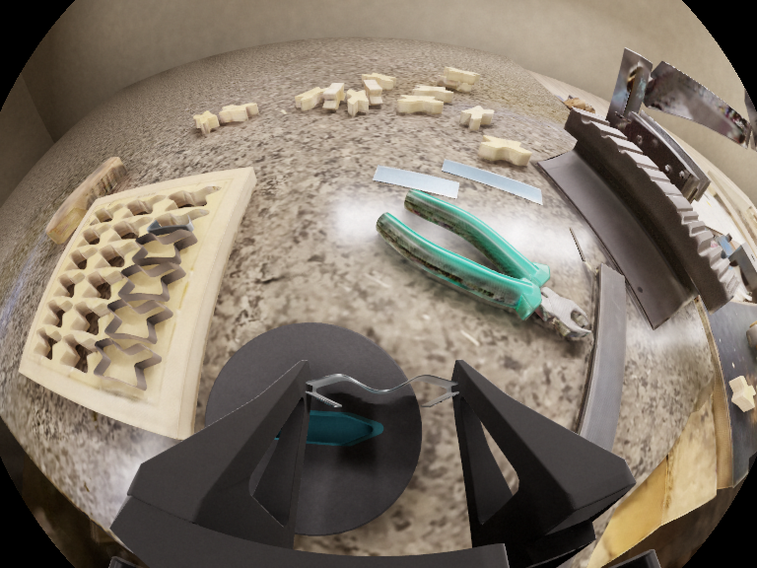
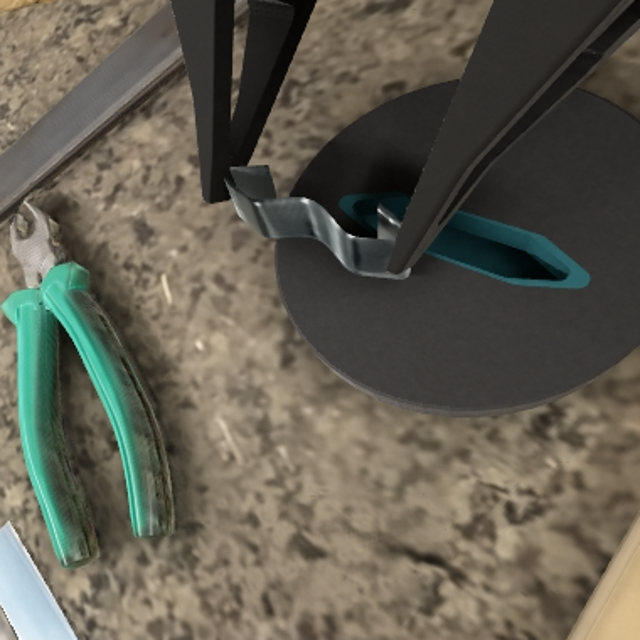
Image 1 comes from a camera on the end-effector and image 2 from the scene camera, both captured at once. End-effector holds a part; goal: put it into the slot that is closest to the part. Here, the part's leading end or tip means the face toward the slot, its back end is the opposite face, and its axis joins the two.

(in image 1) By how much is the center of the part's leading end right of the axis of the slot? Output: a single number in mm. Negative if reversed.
35

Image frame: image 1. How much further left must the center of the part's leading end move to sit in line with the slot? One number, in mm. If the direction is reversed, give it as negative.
35

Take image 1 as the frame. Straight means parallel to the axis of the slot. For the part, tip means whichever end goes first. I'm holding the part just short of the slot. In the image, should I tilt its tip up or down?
Down

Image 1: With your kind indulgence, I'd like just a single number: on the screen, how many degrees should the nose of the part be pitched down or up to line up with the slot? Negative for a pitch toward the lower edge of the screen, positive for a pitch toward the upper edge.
-8°

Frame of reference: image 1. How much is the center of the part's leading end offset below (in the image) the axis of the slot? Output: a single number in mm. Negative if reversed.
-16

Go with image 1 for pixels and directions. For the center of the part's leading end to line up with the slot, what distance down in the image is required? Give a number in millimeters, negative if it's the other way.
16

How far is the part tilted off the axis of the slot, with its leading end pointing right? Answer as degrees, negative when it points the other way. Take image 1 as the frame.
2
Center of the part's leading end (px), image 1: (381, 393)
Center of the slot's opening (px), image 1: (304, 426)
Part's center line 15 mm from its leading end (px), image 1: (382, 392)
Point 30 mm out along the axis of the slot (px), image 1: (286, 420)
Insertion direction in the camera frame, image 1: [-0.03, 0.54, 0.84]
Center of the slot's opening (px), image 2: (452, 235)
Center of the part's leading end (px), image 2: (317, 238)
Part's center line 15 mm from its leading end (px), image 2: (312, 214)
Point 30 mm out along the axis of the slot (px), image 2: (452, 191)
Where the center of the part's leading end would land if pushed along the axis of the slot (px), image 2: (319, 242)
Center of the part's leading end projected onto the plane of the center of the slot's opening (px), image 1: (381, 395)

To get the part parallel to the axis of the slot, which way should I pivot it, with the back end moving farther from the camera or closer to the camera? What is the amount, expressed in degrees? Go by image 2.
5° closer

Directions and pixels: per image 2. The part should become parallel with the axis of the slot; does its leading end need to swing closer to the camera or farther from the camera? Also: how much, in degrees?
5° farther
